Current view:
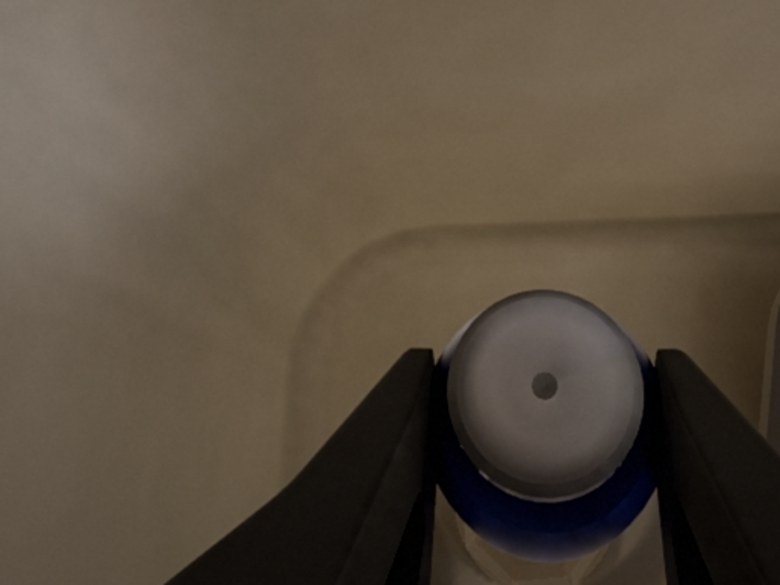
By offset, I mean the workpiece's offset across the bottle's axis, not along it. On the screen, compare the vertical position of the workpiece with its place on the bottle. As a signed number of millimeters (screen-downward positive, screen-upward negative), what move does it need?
+10 mm
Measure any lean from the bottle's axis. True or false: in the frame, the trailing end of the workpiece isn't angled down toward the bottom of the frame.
True
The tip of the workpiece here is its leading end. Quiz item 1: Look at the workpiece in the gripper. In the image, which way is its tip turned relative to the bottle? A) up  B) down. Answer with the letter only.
B
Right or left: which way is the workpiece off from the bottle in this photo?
It's off to the right.
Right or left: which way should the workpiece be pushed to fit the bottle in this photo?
It should be pushed to the left.
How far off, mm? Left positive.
-2 mm
